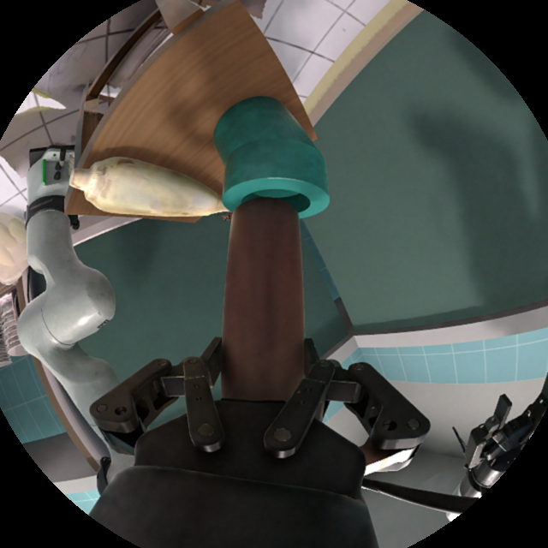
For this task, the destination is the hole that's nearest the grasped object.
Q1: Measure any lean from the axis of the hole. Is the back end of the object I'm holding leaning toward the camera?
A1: Yes.
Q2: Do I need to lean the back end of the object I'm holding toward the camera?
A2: No.
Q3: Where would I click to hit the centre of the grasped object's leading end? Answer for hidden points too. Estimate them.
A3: [265, 217]
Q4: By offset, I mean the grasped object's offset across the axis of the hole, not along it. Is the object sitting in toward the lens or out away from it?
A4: out
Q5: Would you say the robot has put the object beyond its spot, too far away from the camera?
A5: Yes
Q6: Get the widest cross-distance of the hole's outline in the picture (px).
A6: 70
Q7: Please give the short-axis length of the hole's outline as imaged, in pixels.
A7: 27
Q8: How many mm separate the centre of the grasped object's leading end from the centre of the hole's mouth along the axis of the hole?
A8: 10.3 mm
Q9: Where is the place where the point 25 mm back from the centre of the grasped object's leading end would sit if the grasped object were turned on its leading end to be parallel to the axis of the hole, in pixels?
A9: [265, 242]
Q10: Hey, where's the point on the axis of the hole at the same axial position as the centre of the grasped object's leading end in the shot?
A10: [275, 214]
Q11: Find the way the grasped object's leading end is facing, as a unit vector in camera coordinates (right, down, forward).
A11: [0.00, -0.94, 0.35]
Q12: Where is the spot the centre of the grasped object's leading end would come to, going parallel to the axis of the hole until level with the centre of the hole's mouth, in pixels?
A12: [265, 207]
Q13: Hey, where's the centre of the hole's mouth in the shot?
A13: [275, 204]
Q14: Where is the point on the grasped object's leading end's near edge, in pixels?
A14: [265, 196]
